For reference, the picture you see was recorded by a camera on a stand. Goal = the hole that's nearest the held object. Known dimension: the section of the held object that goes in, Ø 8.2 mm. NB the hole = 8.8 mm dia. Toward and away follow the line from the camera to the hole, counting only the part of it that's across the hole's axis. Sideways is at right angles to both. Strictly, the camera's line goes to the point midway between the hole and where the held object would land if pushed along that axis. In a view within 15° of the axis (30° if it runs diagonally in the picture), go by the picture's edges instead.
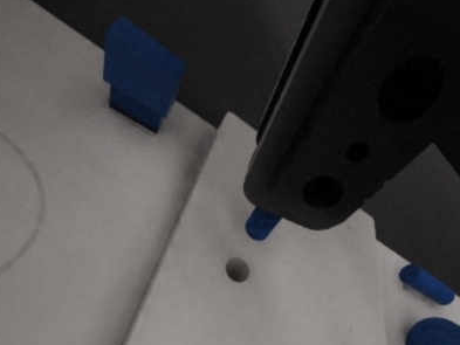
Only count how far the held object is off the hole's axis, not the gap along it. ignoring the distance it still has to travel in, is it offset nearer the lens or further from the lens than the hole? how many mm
further from the lens, 8 mm
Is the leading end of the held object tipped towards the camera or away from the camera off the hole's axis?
away
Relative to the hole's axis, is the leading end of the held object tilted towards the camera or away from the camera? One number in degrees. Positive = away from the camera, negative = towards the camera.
4.6
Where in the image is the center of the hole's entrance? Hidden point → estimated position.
[237, 269]
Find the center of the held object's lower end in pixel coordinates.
[256, 230]
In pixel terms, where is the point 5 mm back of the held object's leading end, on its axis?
[262, 221]
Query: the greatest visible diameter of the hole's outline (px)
26 px
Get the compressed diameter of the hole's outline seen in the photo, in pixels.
21 px
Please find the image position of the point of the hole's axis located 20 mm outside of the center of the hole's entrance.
[270, 245]
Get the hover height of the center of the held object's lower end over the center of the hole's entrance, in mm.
11 mm
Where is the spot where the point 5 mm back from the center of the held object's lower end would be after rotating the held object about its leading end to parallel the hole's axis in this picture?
[264, 222]
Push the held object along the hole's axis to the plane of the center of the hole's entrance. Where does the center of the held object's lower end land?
[240, 244]
